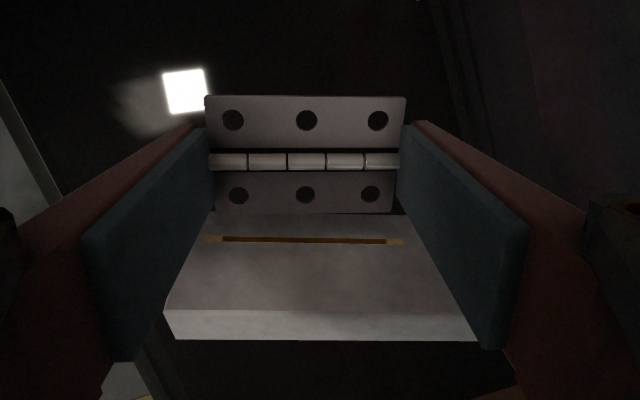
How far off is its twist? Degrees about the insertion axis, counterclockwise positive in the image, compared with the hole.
+3

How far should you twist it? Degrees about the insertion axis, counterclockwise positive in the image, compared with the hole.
-3

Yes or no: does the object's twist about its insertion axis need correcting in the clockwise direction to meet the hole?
Yes

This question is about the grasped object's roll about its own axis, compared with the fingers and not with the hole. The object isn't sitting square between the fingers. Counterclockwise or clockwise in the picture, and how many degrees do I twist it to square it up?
Clockwise, 2°

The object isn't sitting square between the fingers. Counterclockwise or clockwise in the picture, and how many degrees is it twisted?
Counterclockwise, 2°

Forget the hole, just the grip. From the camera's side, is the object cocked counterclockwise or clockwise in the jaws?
counterclockwise

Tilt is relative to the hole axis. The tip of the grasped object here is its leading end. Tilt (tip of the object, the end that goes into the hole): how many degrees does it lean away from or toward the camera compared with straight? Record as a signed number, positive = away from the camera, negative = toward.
-17°

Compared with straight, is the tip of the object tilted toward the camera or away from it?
The tip is tilted 17° toward the camera.
